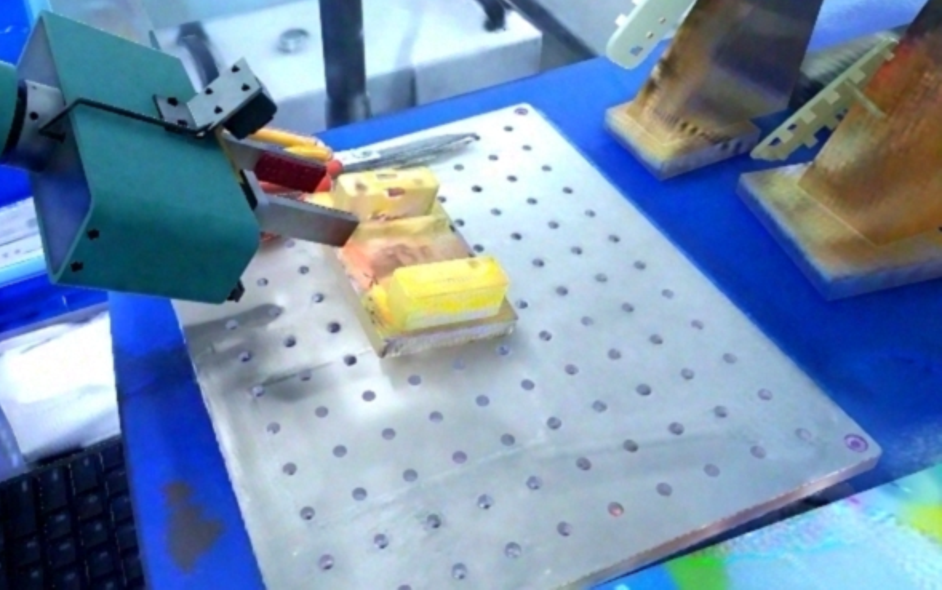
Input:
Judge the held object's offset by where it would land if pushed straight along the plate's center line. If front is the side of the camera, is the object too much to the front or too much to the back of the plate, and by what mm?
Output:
Too much to the back, 9.7 mm.

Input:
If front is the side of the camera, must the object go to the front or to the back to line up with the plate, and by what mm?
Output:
To the front, 9.7 mm.

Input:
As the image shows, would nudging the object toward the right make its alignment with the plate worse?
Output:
No

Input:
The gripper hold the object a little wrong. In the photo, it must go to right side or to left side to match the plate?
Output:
Right side

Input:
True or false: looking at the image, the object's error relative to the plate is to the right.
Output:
False

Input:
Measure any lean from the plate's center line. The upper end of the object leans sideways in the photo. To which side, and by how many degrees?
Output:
Right, 13°

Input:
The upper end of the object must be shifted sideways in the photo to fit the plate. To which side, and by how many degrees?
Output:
Left, 13°

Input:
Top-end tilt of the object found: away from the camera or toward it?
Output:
The top end is tilted 2° away from the camera.

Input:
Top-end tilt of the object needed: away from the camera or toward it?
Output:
The top end needs tilting 2° toward the camera.
